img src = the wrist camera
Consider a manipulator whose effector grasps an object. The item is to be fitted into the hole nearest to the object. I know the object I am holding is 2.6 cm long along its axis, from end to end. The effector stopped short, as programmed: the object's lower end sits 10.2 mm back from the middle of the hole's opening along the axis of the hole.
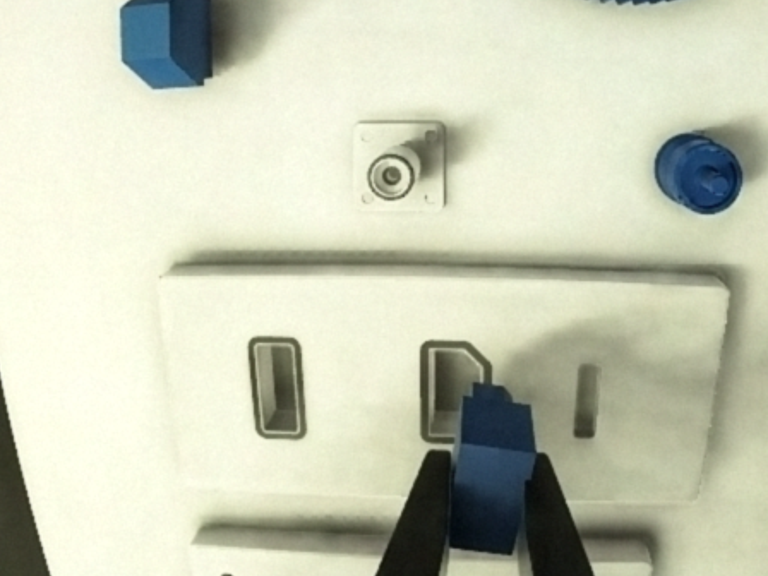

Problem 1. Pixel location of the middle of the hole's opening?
(455, 393)
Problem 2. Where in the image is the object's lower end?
(486, 422)
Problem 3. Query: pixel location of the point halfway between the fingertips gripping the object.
(479, 461)
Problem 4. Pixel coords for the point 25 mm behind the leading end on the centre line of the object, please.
(487, 498)
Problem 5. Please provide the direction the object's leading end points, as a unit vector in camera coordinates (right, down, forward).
[0.05, -0.46, 0.89]
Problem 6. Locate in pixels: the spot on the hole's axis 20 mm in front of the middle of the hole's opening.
(452, 438)
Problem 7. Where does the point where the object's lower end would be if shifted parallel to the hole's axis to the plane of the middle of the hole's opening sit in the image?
(486, 400)
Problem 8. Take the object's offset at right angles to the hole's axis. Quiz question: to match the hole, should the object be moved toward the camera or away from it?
Toward it
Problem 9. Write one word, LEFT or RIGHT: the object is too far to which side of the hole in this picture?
RIGHT
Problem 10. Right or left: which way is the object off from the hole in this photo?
It's off to the right.
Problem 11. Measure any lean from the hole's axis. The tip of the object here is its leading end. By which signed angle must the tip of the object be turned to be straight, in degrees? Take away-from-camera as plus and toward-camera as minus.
+4°
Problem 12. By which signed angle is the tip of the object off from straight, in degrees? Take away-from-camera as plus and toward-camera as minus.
-4°
